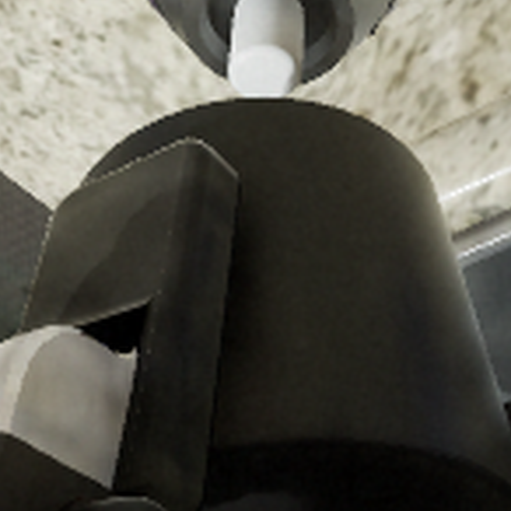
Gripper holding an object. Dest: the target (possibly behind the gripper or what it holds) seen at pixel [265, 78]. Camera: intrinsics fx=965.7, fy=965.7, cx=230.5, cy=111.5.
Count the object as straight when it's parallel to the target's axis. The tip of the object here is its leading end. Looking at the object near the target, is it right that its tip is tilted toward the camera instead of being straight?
No

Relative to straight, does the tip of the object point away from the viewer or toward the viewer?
away

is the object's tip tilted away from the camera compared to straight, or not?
yes

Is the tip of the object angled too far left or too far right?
Too far left
